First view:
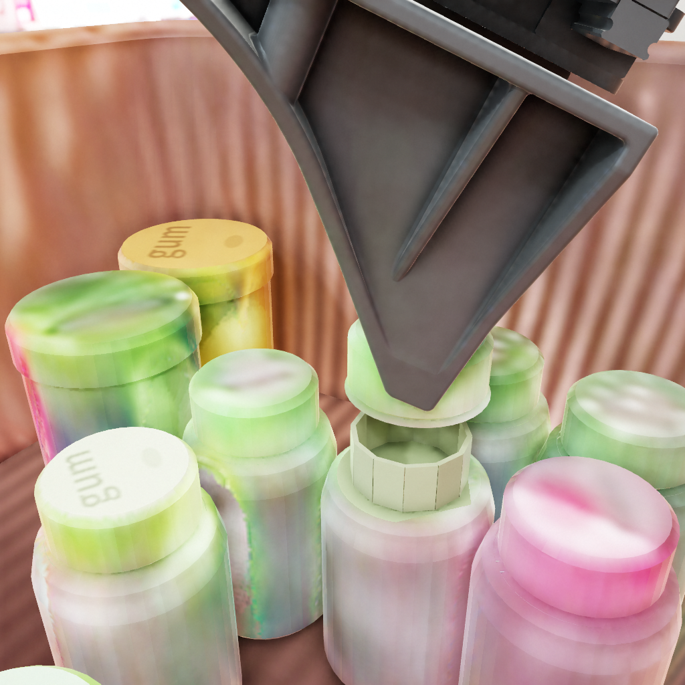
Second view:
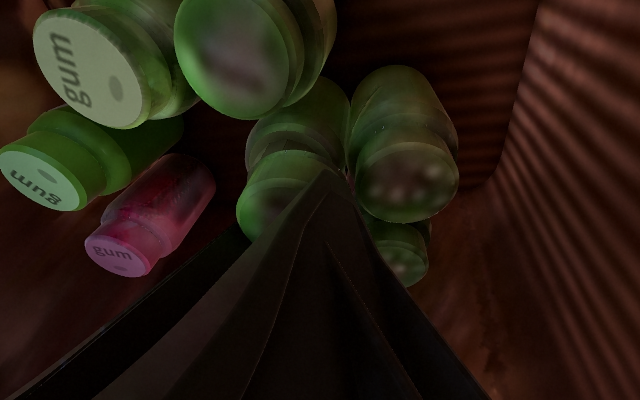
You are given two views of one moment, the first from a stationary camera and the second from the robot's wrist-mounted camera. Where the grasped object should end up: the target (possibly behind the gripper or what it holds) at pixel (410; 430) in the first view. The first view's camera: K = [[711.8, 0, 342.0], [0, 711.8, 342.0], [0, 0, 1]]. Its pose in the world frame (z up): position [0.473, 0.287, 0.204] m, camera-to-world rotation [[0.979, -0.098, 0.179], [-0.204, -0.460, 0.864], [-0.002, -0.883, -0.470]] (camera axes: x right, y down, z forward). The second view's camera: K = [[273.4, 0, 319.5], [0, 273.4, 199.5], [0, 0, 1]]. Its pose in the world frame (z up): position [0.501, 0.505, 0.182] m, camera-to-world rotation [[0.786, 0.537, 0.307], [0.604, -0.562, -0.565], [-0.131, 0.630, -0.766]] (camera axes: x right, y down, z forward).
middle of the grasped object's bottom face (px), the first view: (417, 386)
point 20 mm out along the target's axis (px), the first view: (414, 364)
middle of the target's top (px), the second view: (283, 190)
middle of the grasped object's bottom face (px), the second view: (299, 195)
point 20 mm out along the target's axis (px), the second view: (270, 223)
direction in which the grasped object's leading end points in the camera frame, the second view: [0.12, -0.63, 0.76]
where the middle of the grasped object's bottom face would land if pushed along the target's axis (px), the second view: (303, 183)
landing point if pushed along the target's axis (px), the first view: (415, 411)

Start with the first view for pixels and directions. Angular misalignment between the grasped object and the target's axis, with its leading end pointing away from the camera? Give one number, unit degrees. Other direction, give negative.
0

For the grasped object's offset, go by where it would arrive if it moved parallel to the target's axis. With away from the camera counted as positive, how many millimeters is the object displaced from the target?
9.2 mm

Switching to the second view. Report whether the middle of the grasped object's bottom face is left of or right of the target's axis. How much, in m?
right, 0.0064 m
